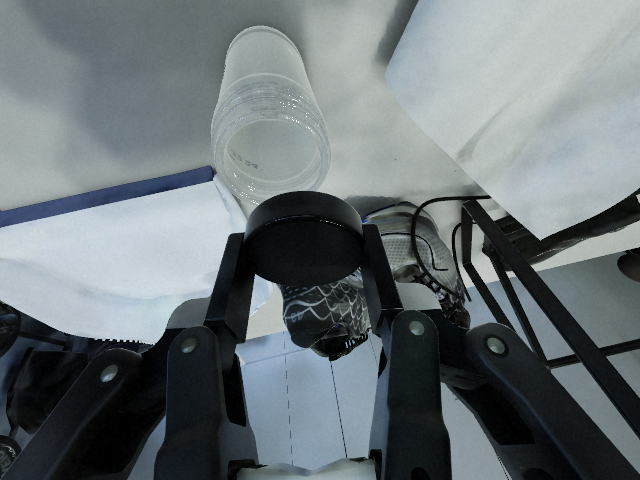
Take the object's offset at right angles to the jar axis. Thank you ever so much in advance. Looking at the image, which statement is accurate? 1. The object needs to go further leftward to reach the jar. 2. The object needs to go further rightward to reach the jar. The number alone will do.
1

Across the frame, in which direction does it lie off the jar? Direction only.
right

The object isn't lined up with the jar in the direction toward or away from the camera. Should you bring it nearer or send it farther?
Nearer

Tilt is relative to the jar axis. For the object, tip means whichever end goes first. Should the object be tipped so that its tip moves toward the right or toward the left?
Its tip should move toward the left.

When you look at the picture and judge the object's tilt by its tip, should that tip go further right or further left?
The tip should go further left.

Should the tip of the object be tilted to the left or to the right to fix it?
The tip should be tilted to the left.
